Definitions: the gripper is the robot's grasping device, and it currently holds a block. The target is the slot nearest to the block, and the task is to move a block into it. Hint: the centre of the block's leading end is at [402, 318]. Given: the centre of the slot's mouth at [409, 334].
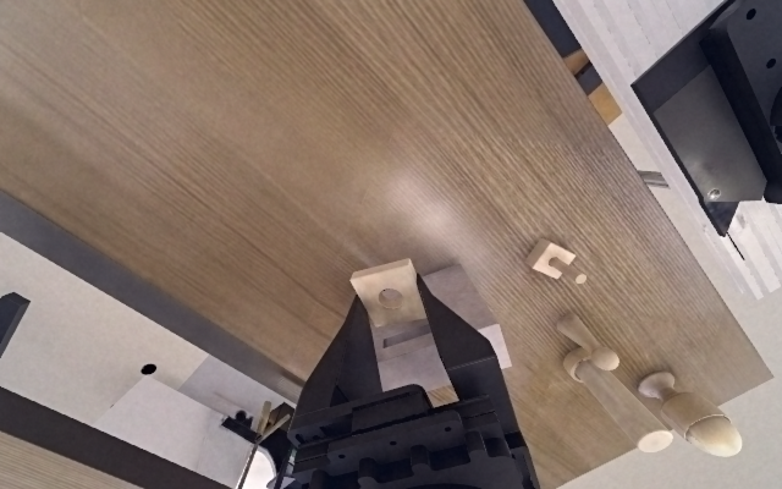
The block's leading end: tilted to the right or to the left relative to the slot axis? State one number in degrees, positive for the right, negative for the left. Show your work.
Leading end at [402, 318]
30 mm back along its center line: [388, 286]
If it were straight, that would be at [387, 285]
The difference has a component of 0.0 px to the left
At about 1.45 px/mm, that's 0.0 / 1.45 = 0.0 mm
Its tail end leans asin(0.0 / 30) = 0° that way
Answer: 0
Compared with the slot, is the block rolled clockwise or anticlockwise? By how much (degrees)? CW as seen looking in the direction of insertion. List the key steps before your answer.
Across its leading end, its midline runs from [376, 323] to [431, 313]
Matched to the slot, that would run from [376, 327] to [430, 309]
So it's rolled about 11° clockwise
Answer: 11° clockwise
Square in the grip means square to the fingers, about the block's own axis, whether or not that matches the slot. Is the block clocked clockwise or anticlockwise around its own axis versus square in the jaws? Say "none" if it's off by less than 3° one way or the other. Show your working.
Across its leading end, its midline runs from [376, 323] to [431, 313]
Square in the fingers, that would run from [376, 326] to [430, 309]
So it's rolled about 10° clockwise
Answer: Clockwise
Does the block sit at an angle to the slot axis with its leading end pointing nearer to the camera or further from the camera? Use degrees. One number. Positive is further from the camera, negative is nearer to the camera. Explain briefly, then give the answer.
Leading end at [402, 318]
30 mm back along its center line: [388, 286]
If it were straight, that would be at [387, 285]
The difference has a component of 1.5 px nearer to the camera
At about 0.68 px/mm, that's 1.5 / 0.68 = 2.2 mm
Its tail end leans asin(2.2 / 30) = 4° that way, so its leading end points further from the camera
Answer: 4
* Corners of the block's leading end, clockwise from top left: [377, 318], [431, 308], [430, 318], [375, 327]
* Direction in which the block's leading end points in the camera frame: [0.36, 0.84, 0.40]
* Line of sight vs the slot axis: 51°
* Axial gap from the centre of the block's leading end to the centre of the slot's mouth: 14.2 mm
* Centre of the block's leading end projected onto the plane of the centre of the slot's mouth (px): [409, 332]
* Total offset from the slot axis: 2.2 mm
